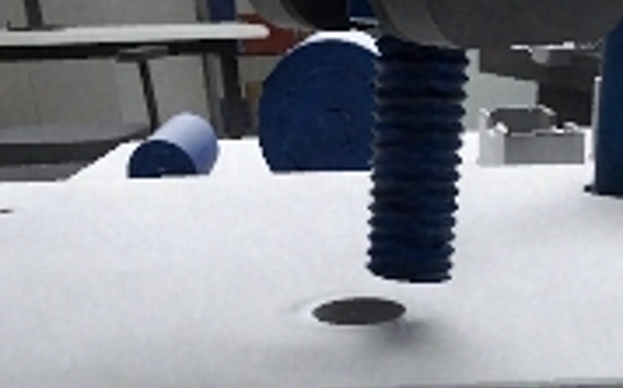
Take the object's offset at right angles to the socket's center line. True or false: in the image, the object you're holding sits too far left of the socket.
False
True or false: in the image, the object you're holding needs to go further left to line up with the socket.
True
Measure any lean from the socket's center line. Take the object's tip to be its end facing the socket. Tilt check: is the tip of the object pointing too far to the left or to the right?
left
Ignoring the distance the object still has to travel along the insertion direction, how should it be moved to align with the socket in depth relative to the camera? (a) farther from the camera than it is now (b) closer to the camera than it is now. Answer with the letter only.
a
